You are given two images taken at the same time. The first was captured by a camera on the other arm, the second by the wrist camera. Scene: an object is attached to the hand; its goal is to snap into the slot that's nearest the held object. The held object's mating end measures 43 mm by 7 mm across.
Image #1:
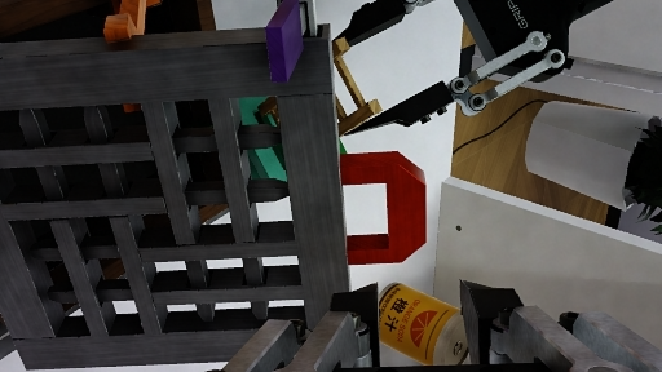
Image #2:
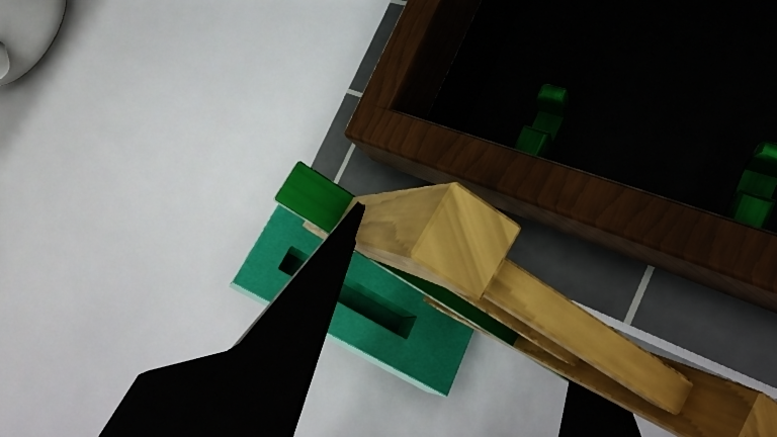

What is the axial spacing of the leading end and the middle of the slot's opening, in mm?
25 mm
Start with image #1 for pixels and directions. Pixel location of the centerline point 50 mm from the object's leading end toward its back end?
[319, 105]
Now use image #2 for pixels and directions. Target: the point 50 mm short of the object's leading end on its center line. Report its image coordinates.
[457, 286]
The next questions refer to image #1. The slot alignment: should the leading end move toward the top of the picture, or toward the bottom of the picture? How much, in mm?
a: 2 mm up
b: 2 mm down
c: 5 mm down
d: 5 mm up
d
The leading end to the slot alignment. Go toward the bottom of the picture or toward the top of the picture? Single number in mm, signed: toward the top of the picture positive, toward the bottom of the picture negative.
5
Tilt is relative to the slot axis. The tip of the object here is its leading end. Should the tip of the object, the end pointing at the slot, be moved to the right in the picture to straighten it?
Yes
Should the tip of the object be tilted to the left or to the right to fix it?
The tip should be tilted to the right.
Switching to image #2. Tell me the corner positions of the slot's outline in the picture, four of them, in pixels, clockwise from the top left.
[291, 245], [417, 316], [406, 339], [277, 268]
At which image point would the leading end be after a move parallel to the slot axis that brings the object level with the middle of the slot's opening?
[353, 270]
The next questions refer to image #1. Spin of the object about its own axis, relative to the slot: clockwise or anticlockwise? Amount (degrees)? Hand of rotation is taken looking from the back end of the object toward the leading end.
Clockwise, 1°
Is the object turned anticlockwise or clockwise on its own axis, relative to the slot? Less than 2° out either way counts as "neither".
neither
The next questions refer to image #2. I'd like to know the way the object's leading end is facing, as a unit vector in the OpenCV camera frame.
[-0.25, -0.01, 0.97]
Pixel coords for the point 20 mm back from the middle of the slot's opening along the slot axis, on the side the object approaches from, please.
[372, 288]
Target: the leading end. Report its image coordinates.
[382, 259]
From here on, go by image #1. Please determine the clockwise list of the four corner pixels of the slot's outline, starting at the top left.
[252, 111], [262, 106], [294, 165], [284, 171]
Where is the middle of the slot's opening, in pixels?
[273, 138]
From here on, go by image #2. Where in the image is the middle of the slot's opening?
[350, 293]
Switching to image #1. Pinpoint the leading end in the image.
[277, 136]
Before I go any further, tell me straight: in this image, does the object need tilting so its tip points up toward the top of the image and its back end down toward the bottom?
Yes
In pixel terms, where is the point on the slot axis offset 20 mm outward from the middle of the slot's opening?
[282, 131]
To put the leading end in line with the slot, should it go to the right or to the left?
Right
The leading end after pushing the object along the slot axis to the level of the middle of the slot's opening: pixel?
[266, 146]
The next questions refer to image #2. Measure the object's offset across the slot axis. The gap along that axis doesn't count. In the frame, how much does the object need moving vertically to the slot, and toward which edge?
6 mm, toward the bottom edge
